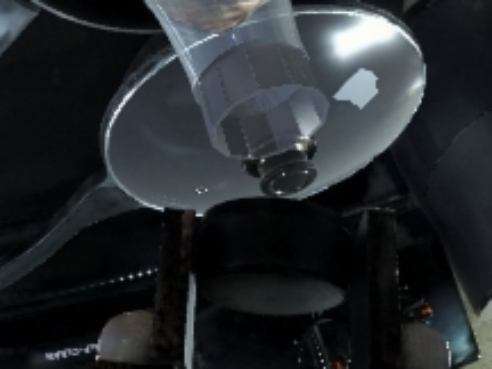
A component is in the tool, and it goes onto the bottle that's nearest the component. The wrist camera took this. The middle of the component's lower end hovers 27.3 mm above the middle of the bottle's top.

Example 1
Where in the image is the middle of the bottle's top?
(271, 124)

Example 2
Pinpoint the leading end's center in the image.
(278, 226)

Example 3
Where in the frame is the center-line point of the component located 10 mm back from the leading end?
(276, 261)

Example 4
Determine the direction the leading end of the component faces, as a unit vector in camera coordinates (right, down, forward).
[0.05, -0.75, 0.66]

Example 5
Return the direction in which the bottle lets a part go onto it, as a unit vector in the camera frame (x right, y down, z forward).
[-0.29, -0.73, 0.62]

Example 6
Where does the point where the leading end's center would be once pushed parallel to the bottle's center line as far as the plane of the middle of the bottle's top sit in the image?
(249, 141)

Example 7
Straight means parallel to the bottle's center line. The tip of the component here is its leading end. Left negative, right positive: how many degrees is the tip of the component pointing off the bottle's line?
19°

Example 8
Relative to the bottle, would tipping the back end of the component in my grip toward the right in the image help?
Yes

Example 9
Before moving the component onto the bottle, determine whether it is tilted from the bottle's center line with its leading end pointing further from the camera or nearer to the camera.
Further

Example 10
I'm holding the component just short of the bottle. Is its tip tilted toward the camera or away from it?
Away from the camera.

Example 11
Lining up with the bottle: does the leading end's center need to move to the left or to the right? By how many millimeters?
7.4 mm right

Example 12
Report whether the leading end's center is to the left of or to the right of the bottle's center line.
Left

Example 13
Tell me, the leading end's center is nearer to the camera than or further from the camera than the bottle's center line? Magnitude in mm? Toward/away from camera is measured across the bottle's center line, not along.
4.7 mm further
